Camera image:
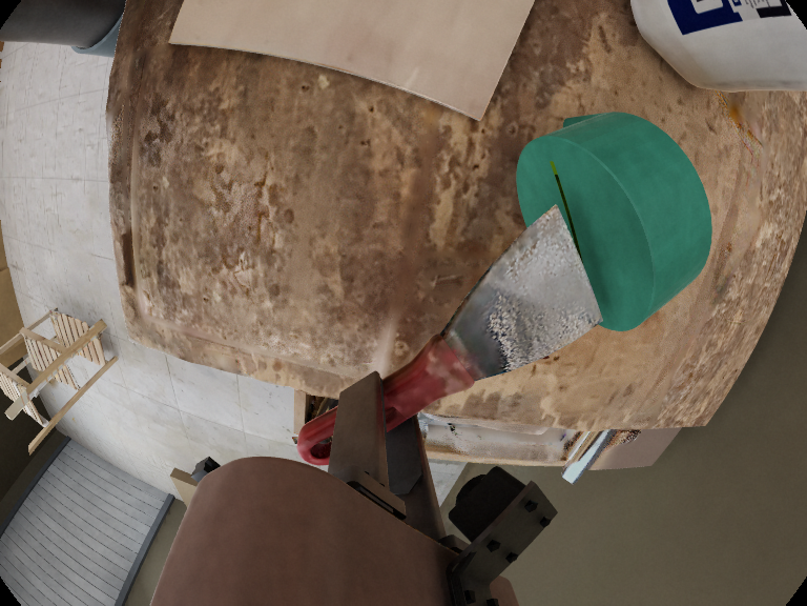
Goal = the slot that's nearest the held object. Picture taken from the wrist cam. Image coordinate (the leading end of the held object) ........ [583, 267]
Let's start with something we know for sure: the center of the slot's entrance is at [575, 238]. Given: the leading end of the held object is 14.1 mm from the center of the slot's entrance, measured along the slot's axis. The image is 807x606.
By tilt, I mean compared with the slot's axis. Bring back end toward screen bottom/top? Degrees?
Toward screen top, 6°

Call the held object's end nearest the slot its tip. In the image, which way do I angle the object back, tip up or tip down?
Tip down

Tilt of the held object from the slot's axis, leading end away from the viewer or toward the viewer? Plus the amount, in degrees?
6° toward

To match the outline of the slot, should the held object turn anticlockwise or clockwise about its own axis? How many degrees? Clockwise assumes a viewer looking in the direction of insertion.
1° clockwise

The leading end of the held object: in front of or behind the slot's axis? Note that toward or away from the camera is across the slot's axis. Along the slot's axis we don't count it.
In front
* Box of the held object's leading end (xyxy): [556, 204, 603, 320]
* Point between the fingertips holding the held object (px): [379, 405]
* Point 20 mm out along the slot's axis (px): [550, 252]
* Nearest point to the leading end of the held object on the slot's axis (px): [558, 248]
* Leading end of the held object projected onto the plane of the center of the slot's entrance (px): [601, 257]
